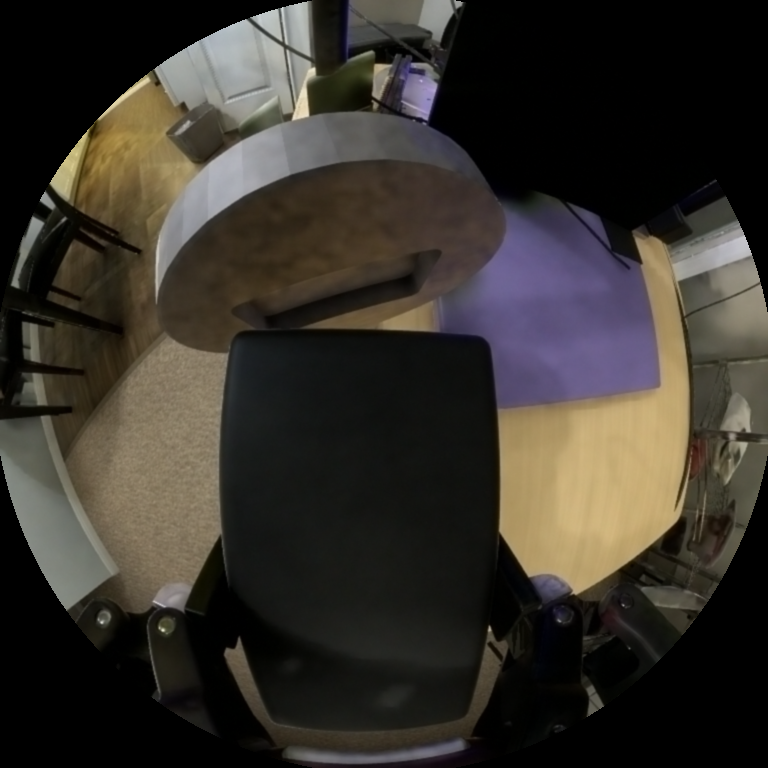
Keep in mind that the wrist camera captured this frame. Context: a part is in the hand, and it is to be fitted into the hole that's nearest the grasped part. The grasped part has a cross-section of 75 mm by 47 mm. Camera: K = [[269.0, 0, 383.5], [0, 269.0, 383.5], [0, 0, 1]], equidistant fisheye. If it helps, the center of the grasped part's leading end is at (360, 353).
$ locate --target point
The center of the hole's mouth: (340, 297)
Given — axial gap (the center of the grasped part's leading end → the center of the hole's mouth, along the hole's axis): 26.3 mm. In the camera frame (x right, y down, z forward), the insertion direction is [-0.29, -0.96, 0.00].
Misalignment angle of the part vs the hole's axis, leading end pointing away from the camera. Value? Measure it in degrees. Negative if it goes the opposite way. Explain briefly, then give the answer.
If it were straight, the part would be seen about 82° from end-on
It's seen about 70° from end-on
Its back end leans 82 - 70 = 12° closer to the camera, so its leading end points farther from the camera
=> 12
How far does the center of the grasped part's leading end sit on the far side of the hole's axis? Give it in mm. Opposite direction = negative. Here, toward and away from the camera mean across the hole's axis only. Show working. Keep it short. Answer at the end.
Leading end at (360, 353), hole at (340, 297)
Gap along the axis ≈ 26.3 mm
Pushed straight in, it lands at (339, 284)
Its miss has a component of 12.3 px closer to the camera
Scale that way ≈ 0.96 px/mm
Offset = 12.3 / 0.96 = 12.8 mm
=> -12.8
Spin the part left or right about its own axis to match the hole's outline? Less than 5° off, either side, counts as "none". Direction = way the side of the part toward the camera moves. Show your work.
Across its leading end, its midline runs from (258, 353) to (461, 356)
Matched to the hole, that would run from (260, 354) to (463, 355)
So it's rolled about 2° right
=> none
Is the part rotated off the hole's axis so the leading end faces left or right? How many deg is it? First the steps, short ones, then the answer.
Leading end at (360, 353)
50 mm back along its center line: (359, 505)
If it were straight, that would be at (403, 489)
The difference has a component of 43.6 px left
At about 2.98 px/mm, that's 43.6 / 2.98 = 14.6 mm
Its back end leans asin(14.6 / 50) = 17° that way, so its leading end points right
=> right, 17°
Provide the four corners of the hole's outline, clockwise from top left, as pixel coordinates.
(225, 310), (445, 247), (417, 294), (270, 337)
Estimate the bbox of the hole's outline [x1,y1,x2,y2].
[225, 247, 445, 337]
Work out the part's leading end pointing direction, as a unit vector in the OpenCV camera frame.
[-0.01, -0.97, 0.23]
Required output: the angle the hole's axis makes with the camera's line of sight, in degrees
70°
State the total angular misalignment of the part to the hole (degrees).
21°
